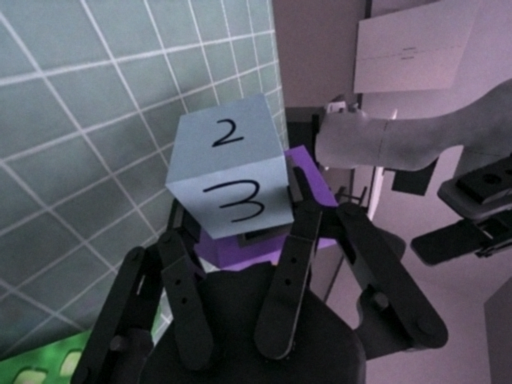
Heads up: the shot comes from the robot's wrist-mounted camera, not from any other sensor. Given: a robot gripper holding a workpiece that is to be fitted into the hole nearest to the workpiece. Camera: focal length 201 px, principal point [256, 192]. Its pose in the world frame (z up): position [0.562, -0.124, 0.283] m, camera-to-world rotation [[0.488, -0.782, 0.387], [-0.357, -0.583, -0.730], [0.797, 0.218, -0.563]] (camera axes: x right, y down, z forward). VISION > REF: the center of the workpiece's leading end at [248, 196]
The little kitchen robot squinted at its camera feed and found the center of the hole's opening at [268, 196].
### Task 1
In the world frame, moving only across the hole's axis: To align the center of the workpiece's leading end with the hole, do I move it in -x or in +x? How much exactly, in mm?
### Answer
+x, 17 mm
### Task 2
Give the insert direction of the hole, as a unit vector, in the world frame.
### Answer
[0.00, -0.98, -0.21]
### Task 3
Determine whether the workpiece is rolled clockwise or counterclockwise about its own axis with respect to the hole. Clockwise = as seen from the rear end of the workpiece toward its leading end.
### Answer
clockwise
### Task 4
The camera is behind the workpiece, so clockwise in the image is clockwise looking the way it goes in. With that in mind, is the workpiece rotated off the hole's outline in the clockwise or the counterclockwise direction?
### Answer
It's rotated off in the clockwise direction.
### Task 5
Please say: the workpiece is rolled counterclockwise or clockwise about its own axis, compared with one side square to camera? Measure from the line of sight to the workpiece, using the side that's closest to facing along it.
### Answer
clockwise
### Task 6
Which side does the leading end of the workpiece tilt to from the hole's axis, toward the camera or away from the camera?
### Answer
toward
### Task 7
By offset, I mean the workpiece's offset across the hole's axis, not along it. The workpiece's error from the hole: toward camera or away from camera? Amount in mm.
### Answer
Toward camera, 6 mm.
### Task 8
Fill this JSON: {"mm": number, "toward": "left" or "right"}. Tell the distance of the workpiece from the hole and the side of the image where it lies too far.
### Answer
{"mm": 17, "toward": "left"}
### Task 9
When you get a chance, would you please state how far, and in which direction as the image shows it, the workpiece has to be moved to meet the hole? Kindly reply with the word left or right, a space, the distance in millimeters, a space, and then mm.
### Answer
right 17 mm
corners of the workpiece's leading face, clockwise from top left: [214, 176], [276, 160], [293, 222], [212, 239]
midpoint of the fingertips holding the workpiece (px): [238, 182]
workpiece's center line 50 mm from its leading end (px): [231, 153]
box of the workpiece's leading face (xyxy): [212, 160, 293, 239]
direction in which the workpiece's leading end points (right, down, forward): [0.21, 0.60, 0.77]
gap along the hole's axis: 22 mm
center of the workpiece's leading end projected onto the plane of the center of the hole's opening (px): [253, 207]
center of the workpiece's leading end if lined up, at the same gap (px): [265, 184]
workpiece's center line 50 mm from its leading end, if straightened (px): [232, 158]
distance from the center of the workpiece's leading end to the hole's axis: 19 mm
